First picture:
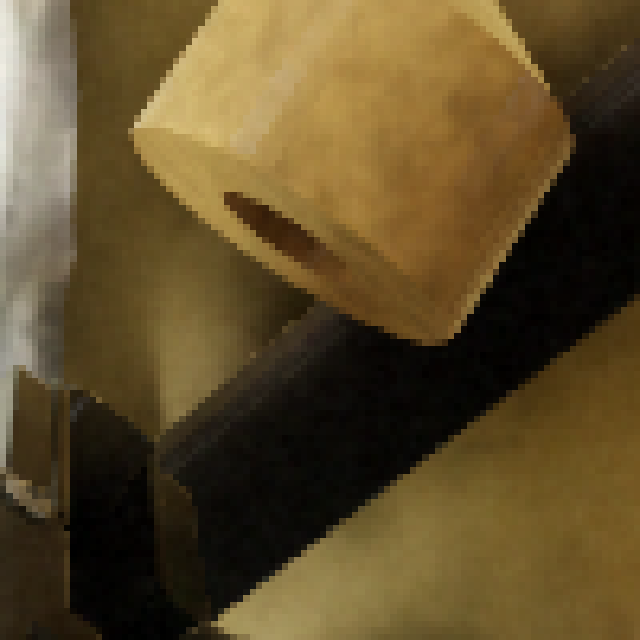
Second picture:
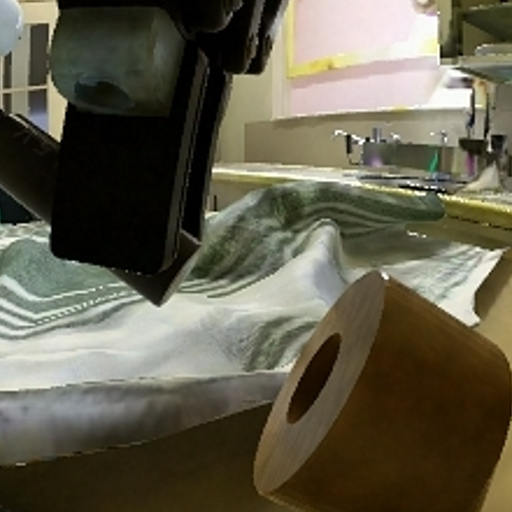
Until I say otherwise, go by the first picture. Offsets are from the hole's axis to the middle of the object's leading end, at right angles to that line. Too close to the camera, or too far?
Too close.
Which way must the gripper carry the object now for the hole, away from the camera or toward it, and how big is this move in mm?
Away from the camera, 3.7 mm.
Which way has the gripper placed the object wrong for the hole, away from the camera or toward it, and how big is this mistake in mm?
Toward the camera, 3.7 mm.
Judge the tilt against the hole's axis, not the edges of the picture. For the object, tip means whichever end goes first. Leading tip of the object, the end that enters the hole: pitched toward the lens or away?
Away
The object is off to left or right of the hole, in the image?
Left
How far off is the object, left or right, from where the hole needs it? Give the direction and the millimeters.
5.9 mm left
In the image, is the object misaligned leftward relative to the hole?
Yes
